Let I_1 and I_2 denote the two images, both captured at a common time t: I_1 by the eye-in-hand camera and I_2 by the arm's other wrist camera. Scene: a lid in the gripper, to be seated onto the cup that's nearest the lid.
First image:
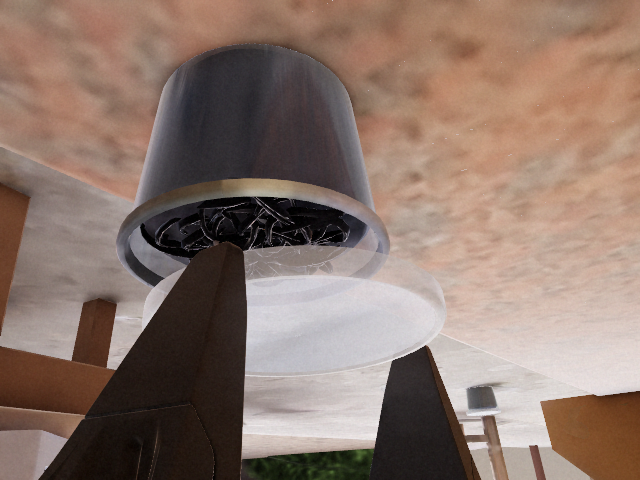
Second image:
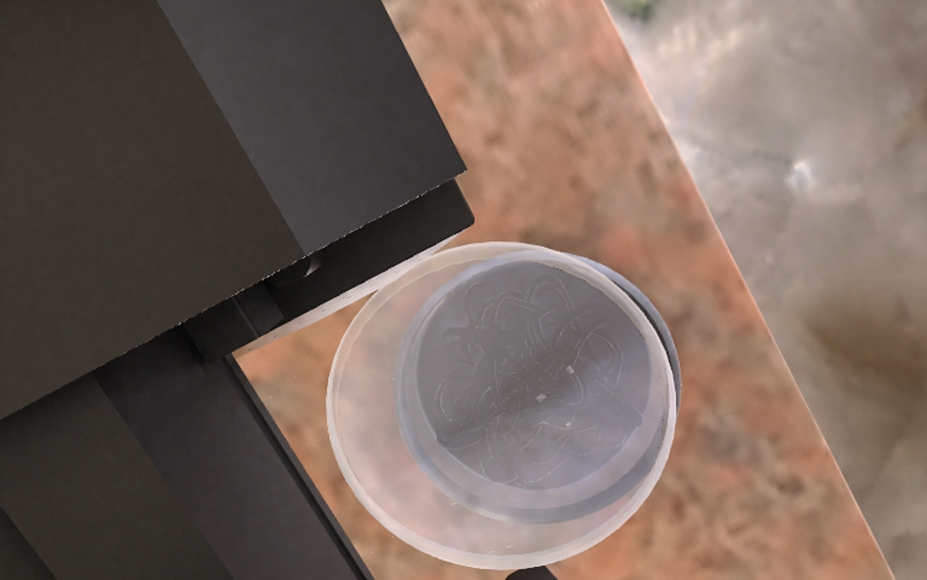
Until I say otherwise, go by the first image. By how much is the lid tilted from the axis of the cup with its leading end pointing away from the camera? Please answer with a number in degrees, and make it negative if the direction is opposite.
3
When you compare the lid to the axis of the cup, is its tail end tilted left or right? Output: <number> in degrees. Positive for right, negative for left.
0
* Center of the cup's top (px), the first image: (257, 263)
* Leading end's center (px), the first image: (296, 317)
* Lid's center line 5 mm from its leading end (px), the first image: (297, 333)
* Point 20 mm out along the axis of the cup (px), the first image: (257, 329)
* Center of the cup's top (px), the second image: (536, 394)
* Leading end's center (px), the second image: (498, 408)
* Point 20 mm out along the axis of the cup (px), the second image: (543, 424)
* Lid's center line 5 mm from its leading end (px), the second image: (498, 417)
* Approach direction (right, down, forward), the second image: [0.04, -0.17, 0.98]
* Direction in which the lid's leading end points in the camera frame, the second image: [0.05, -0.22, 0.97]
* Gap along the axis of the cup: 16.8 mm
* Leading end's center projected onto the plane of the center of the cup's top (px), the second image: (496, 385)
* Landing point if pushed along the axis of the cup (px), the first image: (294, 263)
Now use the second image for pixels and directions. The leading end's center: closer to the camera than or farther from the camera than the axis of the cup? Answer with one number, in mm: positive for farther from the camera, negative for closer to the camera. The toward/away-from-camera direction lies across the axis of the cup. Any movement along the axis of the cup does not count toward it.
-4.3
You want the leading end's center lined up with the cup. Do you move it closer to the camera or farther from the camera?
Farther
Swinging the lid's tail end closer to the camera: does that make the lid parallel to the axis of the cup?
Yes
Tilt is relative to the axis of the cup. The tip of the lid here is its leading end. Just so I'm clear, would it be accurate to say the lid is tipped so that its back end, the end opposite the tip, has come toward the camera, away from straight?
No
